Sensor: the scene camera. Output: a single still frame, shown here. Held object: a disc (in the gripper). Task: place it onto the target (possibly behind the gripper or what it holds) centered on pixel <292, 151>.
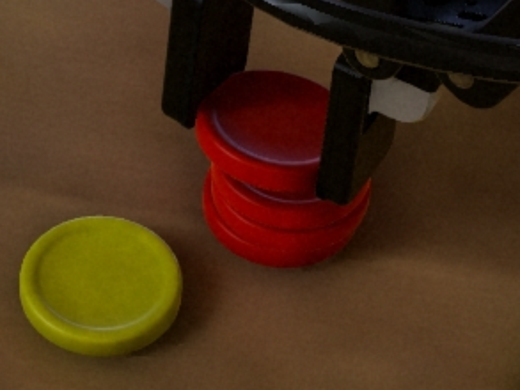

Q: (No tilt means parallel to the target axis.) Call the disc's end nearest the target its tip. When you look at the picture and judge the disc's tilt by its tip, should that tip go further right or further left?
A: The tip should go further right.
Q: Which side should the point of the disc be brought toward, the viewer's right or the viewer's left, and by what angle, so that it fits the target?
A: The viewer's right, 5.3°
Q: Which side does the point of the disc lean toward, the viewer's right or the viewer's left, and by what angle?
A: The viewer's left, 5.3°
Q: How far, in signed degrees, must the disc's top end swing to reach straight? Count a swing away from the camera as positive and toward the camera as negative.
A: -9.1°
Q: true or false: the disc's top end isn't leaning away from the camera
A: false
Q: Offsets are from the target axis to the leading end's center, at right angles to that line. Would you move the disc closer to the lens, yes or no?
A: No
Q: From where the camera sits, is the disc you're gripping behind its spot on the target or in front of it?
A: In front
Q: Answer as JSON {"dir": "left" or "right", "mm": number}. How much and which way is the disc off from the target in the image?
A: {"dir": "left", "mm": 3.8}
